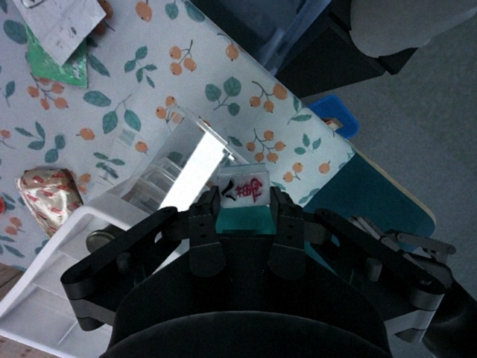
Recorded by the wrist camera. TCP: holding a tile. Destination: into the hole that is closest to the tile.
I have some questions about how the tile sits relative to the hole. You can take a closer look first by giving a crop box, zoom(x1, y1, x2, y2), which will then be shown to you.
zoom(180, 150, 310, 280)
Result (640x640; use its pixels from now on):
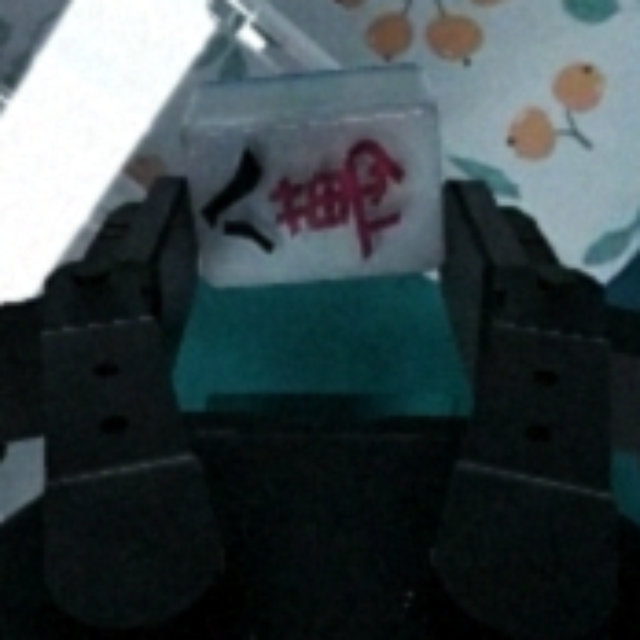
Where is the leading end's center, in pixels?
[324, 253]
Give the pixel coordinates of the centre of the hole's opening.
[340, 437]
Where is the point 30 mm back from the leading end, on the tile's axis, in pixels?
[308, 107]
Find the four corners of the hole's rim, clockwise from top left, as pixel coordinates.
[206, 392], [458, 392], [494, 489], [198, 491]
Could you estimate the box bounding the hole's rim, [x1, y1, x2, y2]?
[198, 392, 494, 491]
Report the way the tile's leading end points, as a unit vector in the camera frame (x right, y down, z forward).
[0.11, 0.91, 0.40]
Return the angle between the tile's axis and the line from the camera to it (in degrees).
59°
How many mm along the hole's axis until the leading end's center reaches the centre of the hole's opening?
26 mm
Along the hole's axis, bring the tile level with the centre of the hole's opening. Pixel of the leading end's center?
[319, 368]
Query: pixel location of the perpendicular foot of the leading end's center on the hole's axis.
[347, 310]
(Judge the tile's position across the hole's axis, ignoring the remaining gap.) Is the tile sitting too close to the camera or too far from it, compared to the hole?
Too far
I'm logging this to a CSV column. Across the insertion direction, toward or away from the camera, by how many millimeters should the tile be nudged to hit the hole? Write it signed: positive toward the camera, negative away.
21
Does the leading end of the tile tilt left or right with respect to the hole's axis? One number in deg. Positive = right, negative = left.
7
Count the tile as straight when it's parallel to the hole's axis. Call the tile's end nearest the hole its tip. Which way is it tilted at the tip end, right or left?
right
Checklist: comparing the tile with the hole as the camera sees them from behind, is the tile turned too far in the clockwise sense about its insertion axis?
Yes
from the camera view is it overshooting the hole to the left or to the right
to the left
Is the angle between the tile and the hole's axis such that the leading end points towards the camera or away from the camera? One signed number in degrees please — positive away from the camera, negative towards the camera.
5
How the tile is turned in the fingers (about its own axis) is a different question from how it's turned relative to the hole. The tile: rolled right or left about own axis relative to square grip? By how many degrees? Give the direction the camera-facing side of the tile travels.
0°
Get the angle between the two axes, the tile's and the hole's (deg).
9°
